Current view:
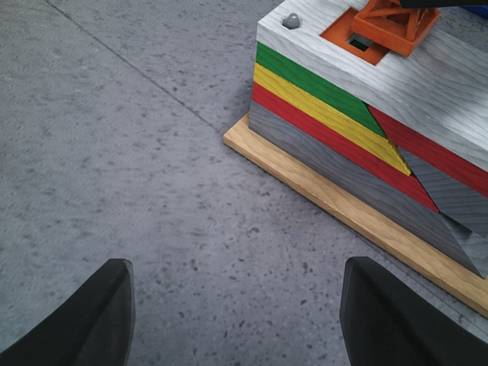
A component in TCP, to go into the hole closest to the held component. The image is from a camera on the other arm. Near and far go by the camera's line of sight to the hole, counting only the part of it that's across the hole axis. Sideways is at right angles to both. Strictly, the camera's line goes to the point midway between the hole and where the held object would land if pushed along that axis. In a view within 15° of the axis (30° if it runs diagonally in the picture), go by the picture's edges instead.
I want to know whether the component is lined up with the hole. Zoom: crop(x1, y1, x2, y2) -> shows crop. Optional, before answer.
crop(208, 0, 488, 280)
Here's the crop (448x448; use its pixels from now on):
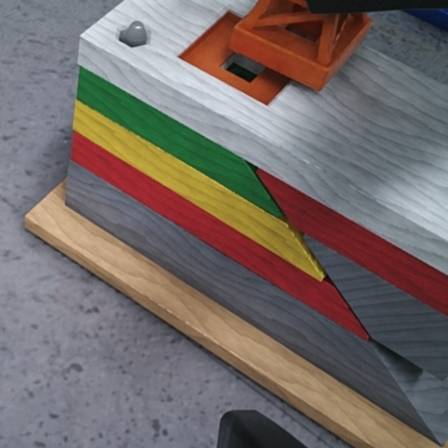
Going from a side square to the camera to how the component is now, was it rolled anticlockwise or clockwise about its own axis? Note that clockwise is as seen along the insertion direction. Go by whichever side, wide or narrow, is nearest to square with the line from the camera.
clockwise
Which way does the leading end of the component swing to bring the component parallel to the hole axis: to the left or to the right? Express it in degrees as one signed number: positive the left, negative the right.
2
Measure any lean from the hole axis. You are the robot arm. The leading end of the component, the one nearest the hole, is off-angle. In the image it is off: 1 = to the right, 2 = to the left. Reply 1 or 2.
1
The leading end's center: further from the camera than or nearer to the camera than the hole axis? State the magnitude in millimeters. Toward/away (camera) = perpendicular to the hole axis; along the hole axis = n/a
further, 6.5 mm
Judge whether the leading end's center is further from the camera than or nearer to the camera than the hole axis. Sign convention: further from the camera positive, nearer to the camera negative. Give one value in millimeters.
6.5
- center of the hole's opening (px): [248, 52]
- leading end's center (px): [296, 45]
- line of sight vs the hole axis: 53°
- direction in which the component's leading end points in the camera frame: [-0.03, 0.57, 0.82]
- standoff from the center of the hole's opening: 2.0 mm
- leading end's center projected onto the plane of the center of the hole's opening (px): [294, 51]
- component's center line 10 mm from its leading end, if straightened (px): [307, 17]
